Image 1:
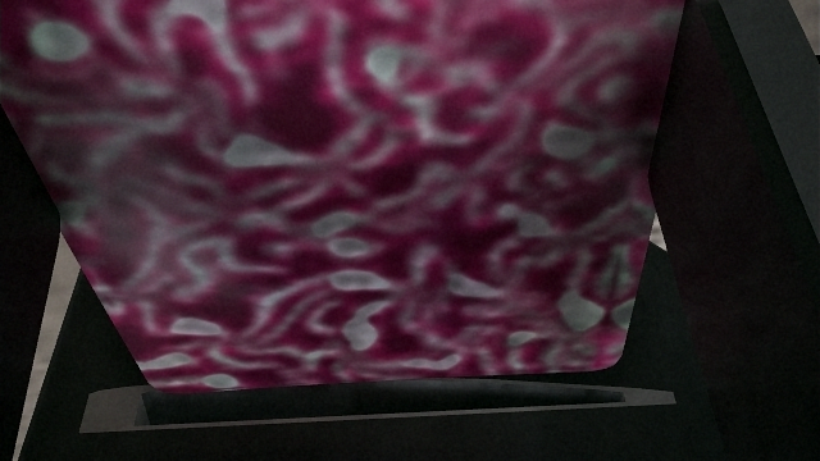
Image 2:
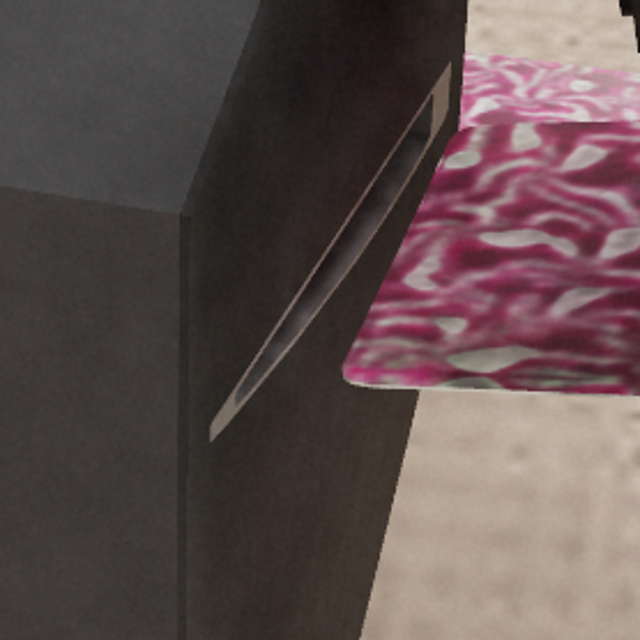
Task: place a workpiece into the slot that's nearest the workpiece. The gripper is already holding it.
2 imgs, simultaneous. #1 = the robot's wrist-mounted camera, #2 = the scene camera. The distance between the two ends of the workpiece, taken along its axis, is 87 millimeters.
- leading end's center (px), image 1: x=385, y=380
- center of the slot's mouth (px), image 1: x=384, y=394
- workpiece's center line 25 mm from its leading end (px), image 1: x=367, y=259
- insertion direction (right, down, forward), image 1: [-0.03, 0.72, 0.69]
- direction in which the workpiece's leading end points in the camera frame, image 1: [0.06, 0.64, 0.77]
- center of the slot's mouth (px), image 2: x=342, y=256
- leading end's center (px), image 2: x=400, y=246
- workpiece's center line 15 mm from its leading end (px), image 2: x=551, y=249
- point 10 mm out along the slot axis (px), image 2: x=438, y=272
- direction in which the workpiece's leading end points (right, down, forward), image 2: [-0.92, -0.07, 0.38]
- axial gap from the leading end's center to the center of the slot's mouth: 6.0 mm
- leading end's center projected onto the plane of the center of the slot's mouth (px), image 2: x=342, y=236
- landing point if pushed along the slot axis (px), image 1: x=385, y=408
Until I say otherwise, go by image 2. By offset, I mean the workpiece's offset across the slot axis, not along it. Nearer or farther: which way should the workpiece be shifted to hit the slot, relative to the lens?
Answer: Farther
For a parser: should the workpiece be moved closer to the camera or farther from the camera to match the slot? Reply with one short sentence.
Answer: It should be moved farther from the camera.
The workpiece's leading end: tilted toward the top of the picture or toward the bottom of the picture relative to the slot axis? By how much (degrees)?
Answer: 8° down
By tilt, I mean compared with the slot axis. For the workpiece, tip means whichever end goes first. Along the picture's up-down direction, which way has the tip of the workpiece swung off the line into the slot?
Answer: Downward
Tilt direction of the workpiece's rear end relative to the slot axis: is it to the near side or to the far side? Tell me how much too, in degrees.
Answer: 1° to the far side
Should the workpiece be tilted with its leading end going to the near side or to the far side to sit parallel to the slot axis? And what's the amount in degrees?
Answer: 1° to the far side
